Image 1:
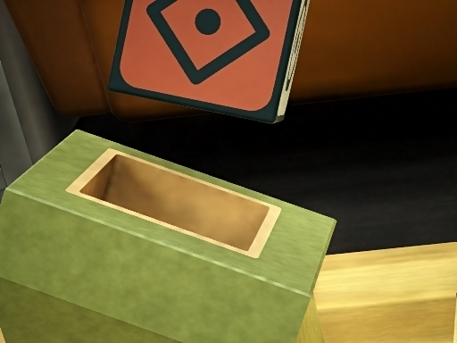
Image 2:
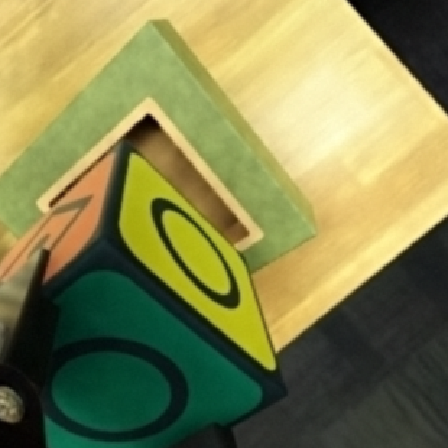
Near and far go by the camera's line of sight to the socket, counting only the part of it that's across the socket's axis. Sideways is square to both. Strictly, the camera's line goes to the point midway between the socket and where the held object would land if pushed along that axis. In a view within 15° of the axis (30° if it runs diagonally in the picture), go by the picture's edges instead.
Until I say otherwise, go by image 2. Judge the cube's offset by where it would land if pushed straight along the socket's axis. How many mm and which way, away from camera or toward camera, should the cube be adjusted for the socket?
3 mm away from the camera.
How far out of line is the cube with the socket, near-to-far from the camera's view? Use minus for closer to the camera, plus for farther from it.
-3 mm
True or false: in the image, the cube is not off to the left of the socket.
True
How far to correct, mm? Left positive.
1 mm
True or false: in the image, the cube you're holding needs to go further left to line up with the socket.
True
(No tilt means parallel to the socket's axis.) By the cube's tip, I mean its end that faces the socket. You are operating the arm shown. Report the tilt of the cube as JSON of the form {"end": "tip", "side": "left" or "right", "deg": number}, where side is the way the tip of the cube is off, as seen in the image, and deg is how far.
{"end": "tip", "side": "left", "deg": 13}
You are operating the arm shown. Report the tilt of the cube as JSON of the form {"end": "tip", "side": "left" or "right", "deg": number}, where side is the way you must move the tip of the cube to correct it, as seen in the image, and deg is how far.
{"end": "tip", "side": "right", "deg": 13}
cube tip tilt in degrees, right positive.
-13
